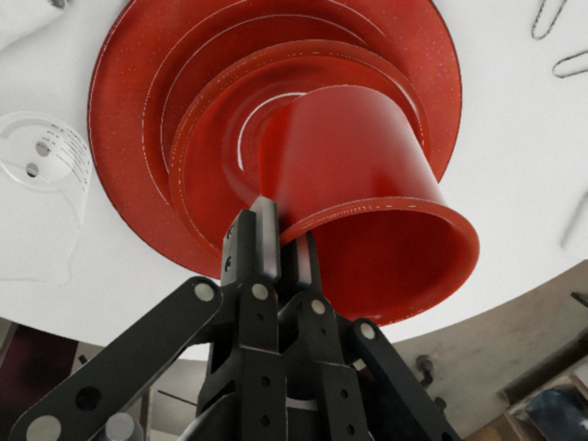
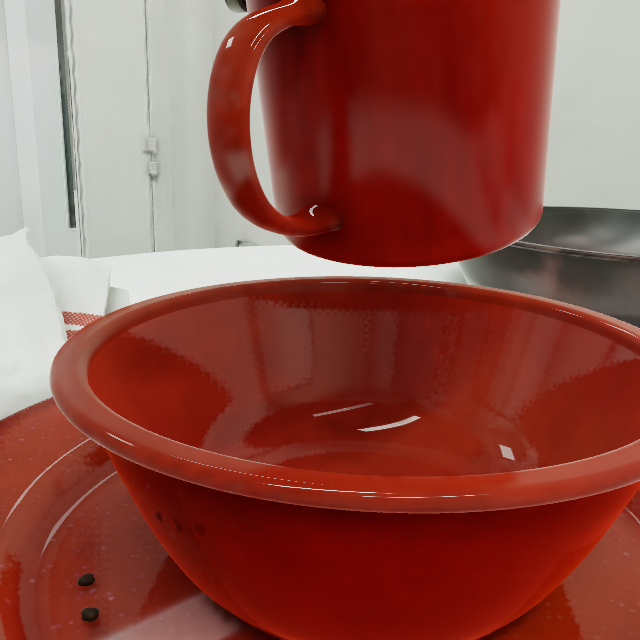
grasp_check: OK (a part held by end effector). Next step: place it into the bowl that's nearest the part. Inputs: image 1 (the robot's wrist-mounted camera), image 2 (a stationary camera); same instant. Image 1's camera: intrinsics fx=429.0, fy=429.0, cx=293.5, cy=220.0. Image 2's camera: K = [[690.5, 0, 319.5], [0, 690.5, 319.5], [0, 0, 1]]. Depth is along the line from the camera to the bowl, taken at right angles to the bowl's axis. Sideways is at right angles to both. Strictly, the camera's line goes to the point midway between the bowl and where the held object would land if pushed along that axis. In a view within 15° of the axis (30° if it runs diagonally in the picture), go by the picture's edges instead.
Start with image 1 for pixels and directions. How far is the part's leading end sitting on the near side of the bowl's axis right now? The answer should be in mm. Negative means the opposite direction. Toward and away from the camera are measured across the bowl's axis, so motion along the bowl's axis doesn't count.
27.2
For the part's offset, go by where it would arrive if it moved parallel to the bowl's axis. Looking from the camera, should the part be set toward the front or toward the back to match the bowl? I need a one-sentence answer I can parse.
It should be set toward the back.
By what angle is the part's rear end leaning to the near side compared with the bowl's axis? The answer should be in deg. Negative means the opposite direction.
-10.1
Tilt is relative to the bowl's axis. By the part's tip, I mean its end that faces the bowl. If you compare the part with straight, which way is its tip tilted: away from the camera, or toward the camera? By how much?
Toward the camera, 10.1 degrees
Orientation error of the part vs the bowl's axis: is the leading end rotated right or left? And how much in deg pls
Right, 10.7°
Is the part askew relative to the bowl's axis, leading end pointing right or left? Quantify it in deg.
Right, 10.7°
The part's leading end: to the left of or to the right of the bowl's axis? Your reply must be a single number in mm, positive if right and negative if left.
22.2
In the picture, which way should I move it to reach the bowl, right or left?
left
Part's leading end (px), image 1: [333, 150]
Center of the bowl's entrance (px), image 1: [305, 179]
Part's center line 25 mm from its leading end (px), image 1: [341, 183]
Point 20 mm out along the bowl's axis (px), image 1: [312, 196]
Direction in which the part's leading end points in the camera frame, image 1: [-0.10, -0.75, 0.65]
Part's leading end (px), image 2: [406, 215]
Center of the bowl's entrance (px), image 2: [371, 341]
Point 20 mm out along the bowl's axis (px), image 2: [375, 270]
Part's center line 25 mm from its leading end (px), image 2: [404, 134]
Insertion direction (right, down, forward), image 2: [-0.03, 0.96, 0.27]
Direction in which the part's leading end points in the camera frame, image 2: [0.09, 0.87, 0.48]
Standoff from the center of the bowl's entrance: 30.5 mm
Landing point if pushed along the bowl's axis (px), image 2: [400, 311]
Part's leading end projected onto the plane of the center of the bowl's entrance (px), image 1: [319, 127]
